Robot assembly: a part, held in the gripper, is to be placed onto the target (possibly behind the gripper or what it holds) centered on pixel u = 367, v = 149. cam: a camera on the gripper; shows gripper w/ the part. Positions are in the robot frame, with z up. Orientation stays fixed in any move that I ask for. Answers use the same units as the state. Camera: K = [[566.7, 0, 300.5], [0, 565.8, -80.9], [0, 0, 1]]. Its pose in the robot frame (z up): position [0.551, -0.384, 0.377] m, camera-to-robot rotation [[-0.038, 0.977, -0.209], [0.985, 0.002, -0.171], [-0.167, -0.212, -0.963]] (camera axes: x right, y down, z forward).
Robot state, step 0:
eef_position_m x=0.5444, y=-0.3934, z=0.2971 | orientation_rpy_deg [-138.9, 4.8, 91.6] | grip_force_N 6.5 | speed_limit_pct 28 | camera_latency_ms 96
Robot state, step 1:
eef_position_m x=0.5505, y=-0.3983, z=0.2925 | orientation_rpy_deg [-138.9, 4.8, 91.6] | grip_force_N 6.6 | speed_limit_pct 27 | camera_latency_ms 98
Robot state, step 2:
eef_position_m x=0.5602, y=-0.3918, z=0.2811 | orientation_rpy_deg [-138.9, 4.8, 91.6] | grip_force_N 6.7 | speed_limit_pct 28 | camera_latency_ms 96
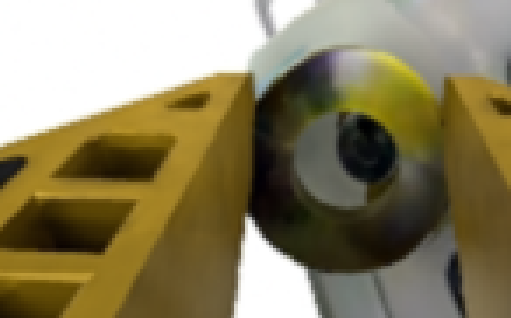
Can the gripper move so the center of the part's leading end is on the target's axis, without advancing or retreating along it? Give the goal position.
x=0.5603, y=-0.3882, z=0.2811

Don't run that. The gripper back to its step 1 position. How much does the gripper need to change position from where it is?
x=-0.0097, y=-0.0065, z=0.0114
